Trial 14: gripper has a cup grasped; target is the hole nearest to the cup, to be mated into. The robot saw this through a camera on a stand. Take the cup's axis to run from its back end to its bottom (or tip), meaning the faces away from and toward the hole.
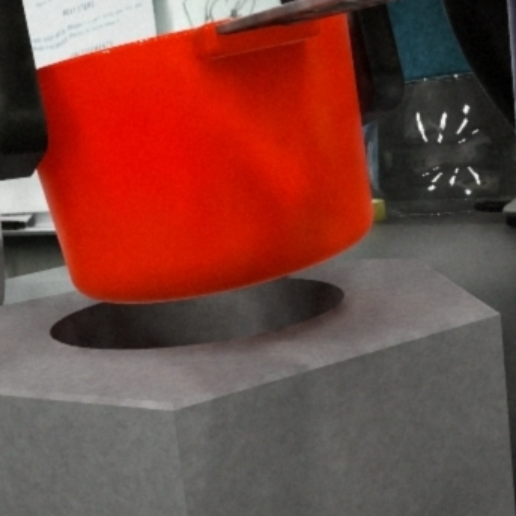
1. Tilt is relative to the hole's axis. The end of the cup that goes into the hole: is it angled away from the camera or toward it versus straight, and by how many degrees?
Away from the camera, 3°
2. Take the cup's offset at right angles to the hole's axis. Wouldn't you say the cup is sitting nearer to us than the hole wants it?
Yes
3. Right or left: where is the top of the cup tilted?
left
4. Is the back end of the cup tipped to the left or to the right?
left
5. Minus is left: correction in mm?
-5.9 mm
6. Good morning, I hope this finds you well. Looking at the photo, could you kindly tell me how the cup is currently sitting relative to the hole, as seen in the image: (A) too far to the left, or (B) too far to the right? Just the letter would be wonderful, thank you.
B
